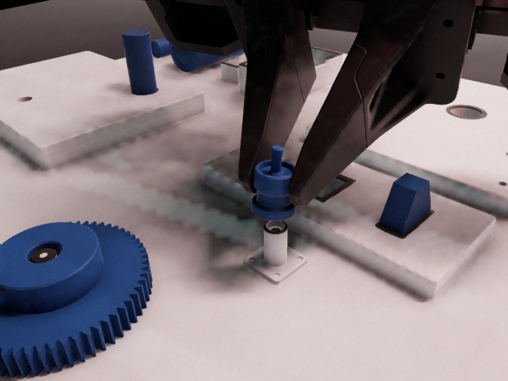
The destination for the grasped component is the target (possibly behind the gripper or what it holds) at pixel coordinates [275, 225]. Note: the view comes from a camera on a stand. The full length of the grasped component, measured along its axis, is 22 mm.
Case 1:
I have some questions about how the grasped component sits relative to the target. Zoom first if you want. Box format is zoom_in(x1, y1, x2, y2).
zoom_in(180, 90, 380, 290)
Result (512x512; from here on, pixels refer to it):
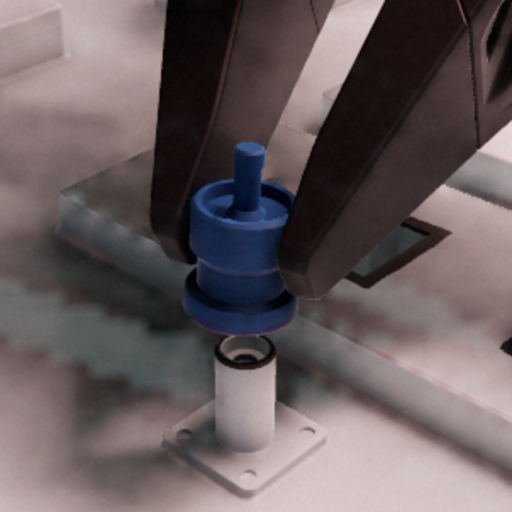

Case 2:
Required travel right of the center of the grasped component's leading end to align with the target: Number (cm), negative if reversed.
0.07

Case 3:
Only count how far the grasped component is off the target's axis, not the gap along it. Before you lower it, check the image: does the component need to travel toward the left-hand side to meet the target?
No

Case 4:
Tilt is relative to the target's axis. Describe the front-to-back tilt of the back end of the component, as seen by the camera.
Leaning away from the camera

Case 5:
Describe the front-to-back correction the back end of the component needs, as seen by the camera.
Leaning toward the camera

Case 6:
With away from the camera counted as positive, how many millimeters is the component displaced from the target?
-7.0 mm

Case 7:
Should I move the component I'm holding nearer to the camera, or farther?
I should move it farther.
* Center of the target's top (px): (245, 348)
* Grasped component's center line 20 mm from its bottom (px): (248, 162)
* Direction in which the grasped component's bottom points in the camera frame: [-0.03, 0.87, 0.49]

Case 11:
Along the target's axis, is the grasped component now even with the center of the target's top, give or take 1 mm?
No
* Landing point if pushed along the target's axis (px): (240, 379)
